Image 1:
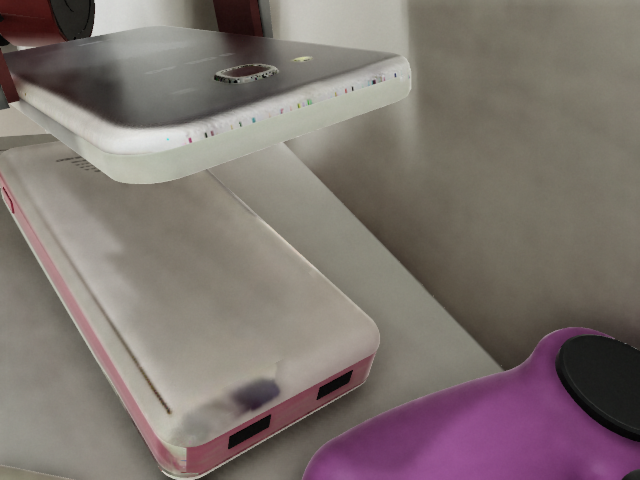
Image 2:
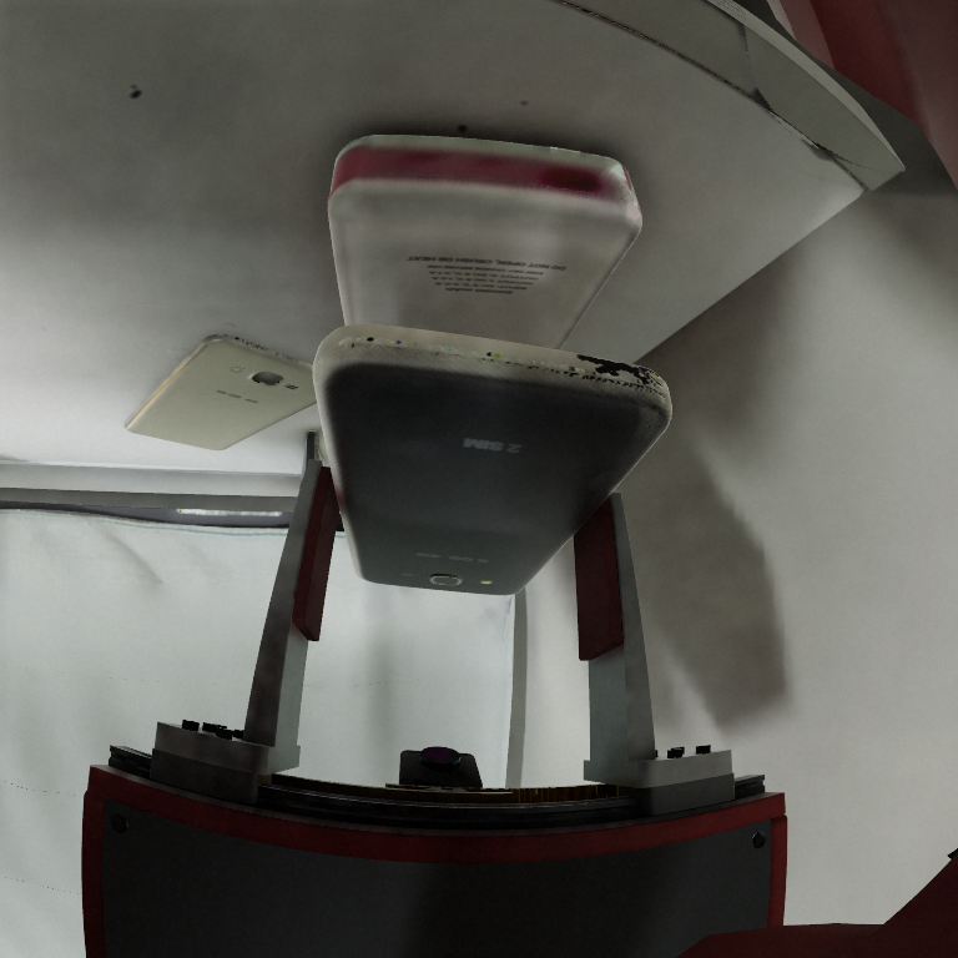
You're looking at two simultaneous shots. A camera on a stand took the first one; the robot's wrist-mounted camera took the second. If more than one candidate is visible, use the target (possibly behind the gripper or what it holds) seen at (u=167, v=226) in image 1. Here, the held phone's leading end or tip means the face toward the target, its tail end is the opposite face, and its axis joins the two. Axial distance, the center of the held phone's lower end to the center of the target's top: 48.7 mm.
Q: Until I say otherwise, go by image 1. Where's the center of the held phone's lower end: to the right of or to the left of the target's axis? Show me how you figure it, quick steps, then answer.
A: Leading end at [157, 87], target at [167, 226]
Gap along the axis ≈ 48.7 mm
Pushed straight on, it lands at [159, 222]
Its miss has a component of 8.2 px left
Scale that way ≈ 3.01 px/mm
Offset = 8.2 / 3.01 = 2.7 mm
=> left
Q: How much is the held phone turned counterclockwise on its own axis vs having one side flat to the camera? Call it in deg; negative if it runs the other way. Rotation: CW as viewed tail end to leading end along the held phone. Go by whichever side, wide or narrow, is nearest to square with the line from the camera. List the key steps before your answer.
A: Across its leading end, its midline runs from [27, 120] to [259, 61]
Square to the camera, that would run from [25, 109] to [275, 67]
So it's rolled about 21° counterclockwise
=> 21
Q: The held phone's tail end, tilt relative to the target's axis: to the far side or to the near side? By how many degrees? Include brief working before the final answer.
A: Leading end at [157, 87]
10 mm back along its center line: [148, 51]
If it were straight, that would be at [156, 53]
The difference has a component of 2.0 px to the far side
At about 1.19 px/mm, that's 2.0 / 1.19 = 1.7 mm
Its tail end leans asin(1.7 / 10) = 10° that way, so its leading end points to the near side
=> 10° to the far side
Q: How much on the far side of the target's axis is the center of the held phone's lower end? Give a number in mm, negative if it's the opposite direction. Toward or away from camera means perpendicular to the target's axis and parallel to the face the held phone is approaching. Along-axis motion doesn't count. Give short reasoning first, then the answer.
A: Image 1: leading end at [157, 87], target at [167, 226]
Image 2: leading end at [459, 505], target at [456, 365]
Let g be the gap along the axis, d the offset away from image 1's camera, and s the offset to the right in image 1
s ≈ -2.7 mm
In image 1 it looks 40.6 mm out along the axis: 0.81 g + 0.59 d + 0.01 s = 40.6
In image 2 it looks 42.2 mm out along the axis: 0.9 g - 0.37 d + 0.24 s = 42.2
Solving: g = 48.5 mm, d = 2.2 mm
=> 2.2
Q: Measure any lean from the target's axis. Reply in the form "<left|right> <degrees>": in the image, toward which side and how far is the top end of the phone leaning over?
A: left 13
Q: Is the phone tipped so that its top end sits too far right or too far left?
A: left
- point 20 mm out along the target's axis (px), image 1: [167, 176]
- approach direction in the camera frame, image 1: [-0.17, 0.79, 0.58]
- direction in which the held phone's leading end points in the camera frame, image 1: [0.10, 0.86, 0.50]
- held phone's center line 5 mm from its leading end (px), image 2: [458, 520]
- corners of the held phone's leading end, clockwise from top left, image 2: [314, 314], [685, 372], [518, 580], [357, 563]
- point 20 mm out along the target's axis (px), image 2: [459, 419]
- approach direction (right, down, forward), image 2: [-0.05, -0.97, 0.22]
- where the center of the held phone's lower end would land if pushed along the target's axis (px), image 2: [453, 361]
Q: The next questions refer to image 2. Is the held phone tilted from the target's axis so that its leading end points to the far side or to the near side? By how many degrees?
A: 15° to the far side
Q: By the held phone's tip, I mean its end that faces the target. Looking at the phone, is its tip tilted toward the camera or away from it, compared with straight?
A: away
